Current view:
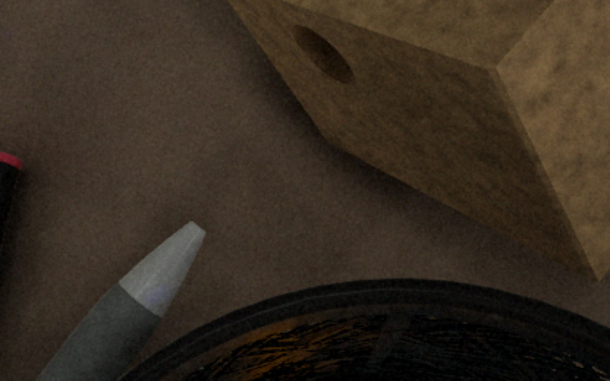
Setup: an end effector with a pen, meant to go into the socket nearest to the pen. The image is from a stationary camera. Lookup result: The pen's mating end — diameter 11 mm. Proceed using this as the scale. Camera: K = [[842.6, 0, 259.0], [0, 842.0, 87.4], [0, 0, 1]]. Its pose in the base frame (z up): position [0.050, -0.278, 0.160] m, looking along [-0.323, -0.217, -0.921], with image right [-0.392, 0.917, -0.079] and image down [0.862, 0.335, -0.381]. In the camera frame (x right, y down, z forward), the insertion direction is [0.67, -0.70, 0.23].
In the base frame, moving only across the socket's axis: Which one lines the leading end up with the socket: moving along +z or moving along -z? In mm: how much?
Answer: +z, 9.2 mm

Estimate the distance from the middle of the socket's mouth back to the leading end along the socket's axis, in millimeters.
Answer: 35.1 mm

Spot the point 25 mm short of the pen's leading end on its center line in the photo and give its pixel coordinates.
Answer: (103, 344)

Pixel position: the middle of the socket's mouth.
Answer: (322, 55)

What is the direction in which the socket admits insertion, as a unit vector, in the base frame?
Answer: [-0.94, 0.33, 0.00]

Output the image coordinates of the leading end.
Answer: (198, 226)

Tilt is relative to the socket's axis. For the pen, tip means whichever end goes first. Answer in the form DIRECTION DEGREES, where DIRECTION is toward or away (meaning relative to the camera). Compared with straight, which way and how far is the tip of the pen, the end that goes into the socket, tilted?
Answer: toward 4.3

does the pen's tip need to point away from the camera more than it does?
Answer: yes

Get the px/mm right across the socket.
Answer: 5.8

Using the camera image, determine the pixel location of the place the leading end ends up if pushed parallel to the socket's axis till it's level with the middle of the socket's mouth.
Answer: (332, 83)

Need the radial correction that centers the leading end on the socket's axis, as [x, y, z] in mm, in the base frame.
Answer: [-0.7, -2.1, 9.2]

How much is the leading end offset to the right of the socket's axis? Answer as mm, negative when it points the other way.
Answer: +4.7

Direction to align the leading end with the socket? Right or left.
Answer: Left

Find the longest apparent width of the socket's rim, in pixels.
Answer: 82 px

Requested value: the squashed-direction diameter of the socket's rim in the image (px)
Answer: 26 px

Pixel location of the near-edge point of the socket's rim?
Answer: (331, 44)

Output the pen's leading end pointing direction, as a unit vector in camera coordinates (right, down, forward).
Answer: [0.62, -0.76, 0.16]

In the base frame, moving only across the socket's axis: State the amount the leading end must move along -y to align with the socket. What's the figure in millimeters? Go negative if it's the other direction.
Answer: +2.1

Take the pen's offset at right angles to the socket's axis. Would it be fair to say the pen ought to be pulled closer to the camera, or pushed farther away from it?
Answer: pulled

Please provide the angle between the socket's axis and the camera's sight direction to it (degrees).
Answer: 72.0 deg

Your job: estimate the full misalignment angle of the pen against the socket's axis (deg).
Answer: 6.1 deg
